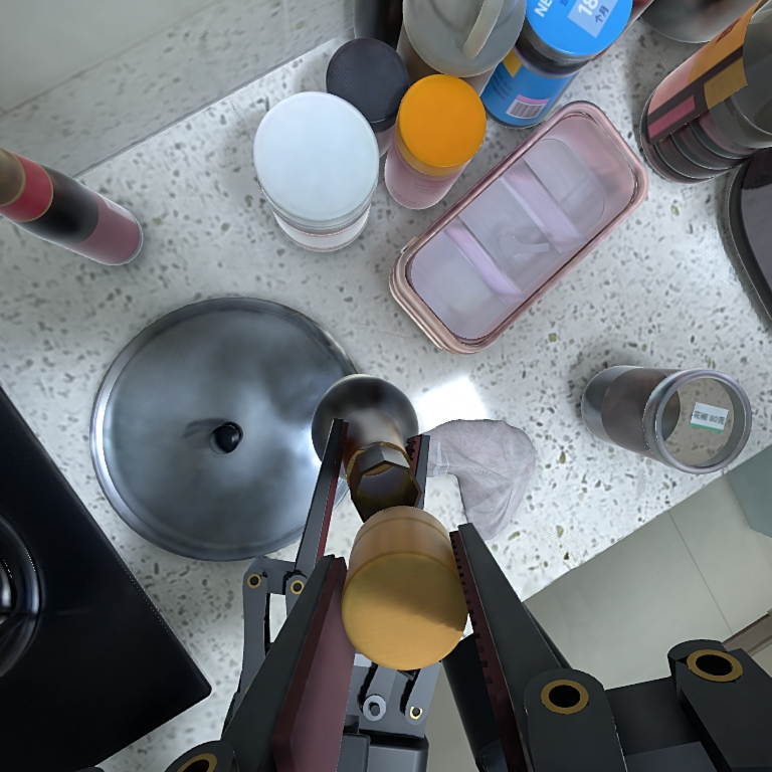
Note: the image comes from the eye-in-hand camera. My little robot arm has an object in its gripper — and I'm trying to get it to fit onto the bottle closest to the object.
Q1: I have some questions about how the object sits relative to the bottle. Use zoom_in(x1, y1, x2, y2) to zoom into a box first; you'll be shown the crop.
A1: zoom_in(250, 410, 510, 670)
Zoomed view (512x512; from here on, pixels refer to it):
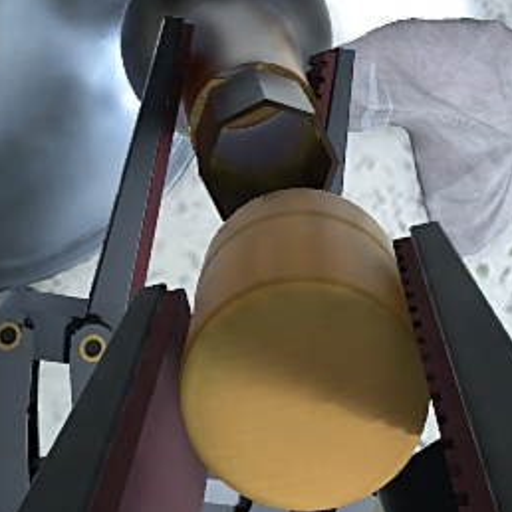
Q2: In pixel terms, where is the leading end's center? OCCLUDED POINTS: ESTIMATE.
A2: (300, 282)
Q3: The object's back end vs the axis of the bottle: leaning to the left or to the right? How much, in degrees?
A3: Left, 8°
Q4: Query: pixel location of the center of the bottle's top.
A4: (269, 167)
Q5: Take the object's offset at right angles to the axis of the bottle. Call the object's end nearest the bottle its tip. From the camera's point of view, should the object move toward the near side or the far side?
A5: Toward the near side.
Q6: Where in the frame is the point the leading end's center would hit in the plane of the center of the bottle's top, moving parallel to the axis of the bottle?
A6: (278, 211)
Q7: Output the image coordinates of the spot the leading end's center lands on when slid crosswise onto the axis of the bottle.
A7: (291, 229)
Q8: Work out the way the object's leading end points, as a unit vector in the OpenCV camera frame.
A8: [0.02, -0.14, 0.99]
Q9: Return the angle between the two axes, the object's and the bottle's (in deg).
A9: 8°
